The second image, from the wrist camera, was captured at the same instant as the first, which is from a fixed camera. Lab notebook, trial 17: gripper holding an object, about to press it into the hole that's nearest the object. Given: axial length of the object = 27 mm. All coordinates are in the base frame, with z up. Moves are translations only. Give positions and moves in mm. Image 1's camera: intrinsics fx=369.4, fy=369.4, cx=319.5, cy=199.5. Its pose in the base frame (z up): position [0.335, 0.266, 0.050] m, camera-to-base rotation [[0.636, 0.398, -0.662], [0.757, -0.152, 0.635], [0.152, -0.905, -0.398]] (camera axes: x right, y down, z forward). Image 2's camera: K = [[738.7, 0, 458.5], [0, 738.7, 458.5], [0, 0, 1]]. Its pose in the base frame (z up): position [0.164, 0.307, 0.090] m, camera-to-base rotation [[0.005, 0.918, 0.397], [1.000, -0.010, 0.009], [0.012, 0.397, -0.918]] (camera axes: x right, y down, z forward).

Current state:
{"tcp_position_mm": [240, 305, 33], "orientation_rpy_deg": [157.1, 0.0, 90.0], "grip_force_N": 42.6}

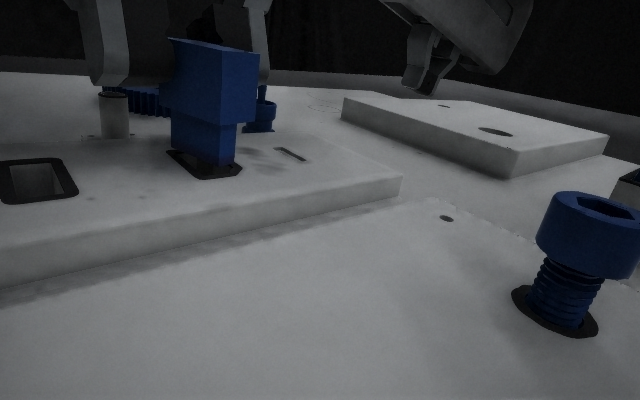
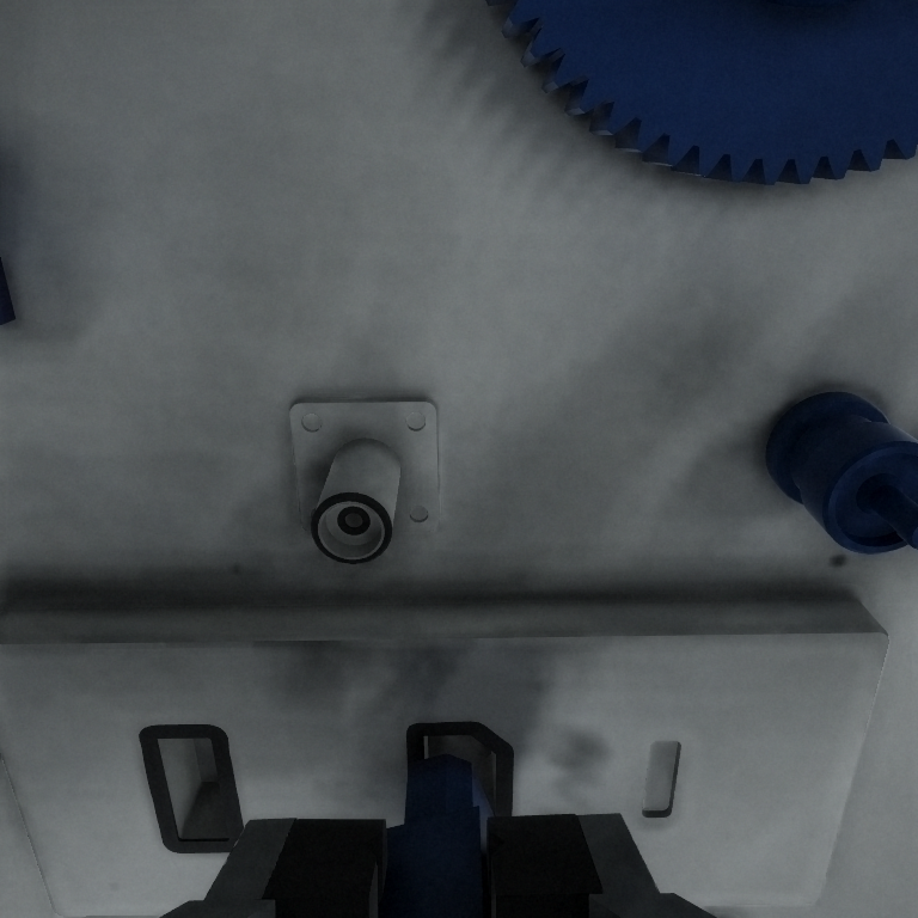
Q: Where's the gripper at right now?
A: [240, 305, 33]
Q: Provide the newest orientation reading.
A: [157.1, 0.0, 90.0]
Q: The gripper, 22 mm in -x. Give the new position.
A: [218, 305, 33]
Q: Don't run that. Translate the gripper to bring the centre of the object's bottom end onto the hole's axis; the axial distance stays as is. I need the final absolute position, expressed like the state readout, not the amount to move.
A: [240, 305, 33]
